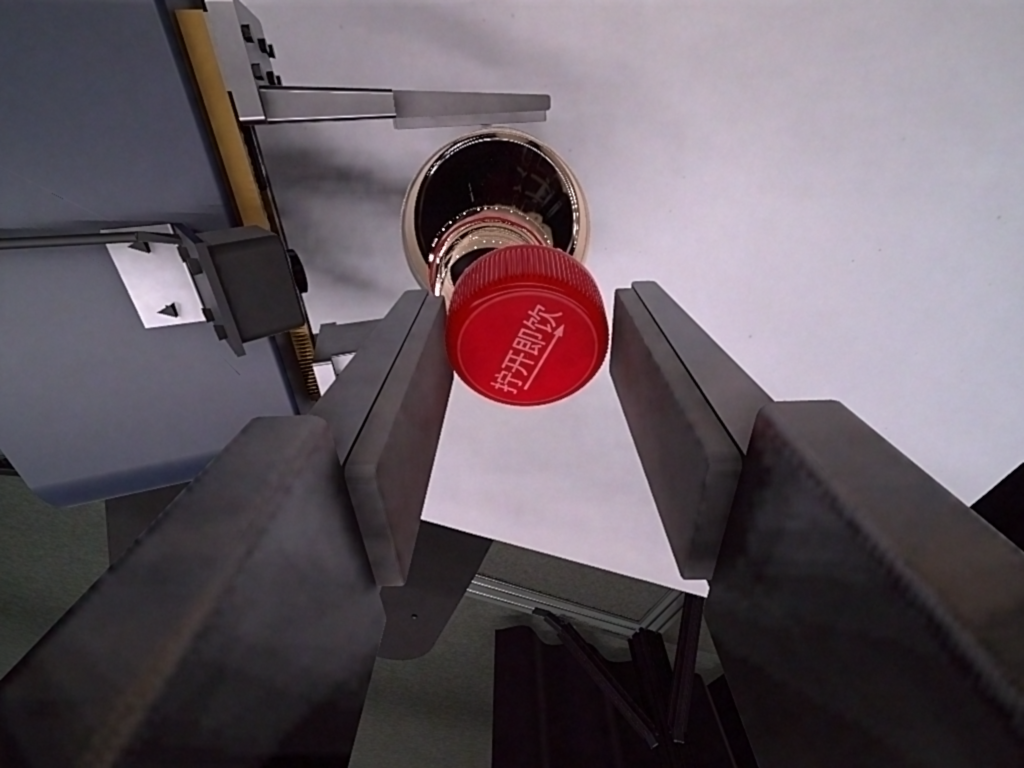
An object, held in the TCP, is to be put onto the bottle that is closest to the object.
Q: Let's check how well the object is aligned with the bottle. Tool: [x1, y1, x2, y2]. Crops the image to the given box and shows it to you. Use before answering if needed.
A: [360, 150, 670, 460]
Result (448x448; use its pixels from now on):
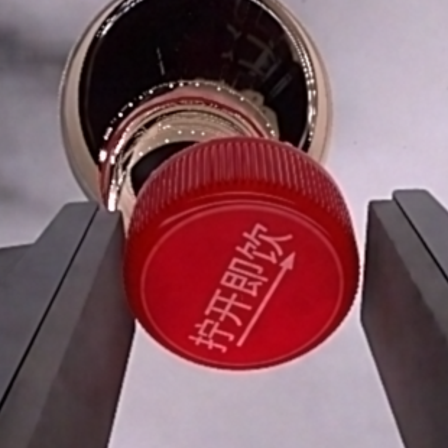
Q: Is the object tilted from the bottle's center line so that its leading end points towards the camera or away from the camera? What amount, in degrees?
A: towards, 12°
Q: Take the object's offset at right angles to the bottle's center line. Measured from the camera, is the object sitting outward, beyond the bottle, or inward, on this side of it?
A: Inward
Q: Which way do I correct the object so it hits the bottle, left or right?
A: left
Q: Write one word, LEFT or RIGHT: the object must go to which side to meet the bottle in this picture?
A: LEFT
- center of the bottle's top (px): x=188, y=213
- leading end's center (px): x=239, y=236
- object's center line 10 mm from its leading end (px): x=241, y=280
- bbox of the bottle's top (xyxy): [106, 130, 271, 287]
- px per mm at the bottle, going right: 6.6
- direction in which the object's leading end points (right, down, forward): [0.00, -0.67, 0.75]
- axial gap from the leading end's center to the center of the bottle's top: 11.7 mm
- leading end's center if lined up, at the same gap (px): x=185, y=242
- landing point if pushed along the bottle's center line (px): x=236, y=208
